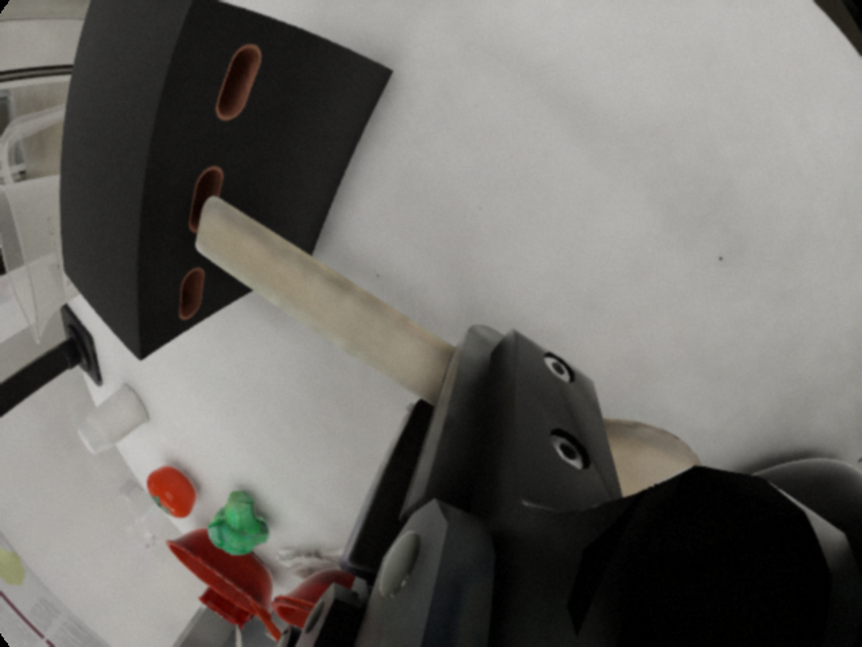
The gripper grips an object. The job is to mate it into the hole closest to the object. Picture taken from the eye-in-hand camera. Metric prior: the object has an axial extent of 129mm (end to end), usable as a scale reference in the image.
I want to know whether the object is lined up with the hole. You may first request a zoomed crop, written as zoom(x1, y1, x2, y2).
zoom(90, 10, 470, 390)
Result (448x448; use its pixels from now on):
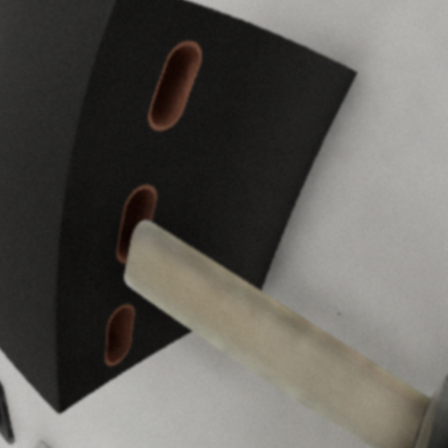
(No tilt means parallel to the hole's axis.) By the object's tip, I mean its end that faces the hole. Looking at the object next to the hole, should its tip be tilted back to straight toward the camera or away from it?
Its tip should be tilted back away from the camera.
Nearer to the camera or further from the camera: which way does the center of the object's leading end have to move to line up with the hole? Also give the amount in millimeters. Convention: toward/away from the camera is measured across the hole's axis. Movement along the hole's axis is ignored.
Further, 5.9 mm
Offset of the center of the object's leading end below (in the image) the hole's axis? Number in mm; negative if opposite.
+4.1
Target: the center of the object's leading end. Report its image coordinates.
[134, 251]
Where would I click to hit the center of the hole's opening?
[136, 225]
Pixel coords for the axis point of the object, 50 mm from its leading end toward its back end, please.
[377, 410]
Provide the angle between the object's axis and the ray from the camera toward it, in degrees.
54.6°
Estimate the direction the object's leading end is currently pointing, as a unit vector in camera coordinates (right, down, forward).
[-0.85, -0.53, -0.05]
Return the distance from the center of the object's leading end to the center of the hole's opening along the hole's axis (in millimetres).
8.2 mm
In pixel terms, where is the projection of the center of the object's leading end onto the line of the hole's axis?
[162, 242]
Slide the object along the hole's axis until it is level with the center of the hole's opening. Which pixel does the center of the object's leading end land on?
[108, 232]
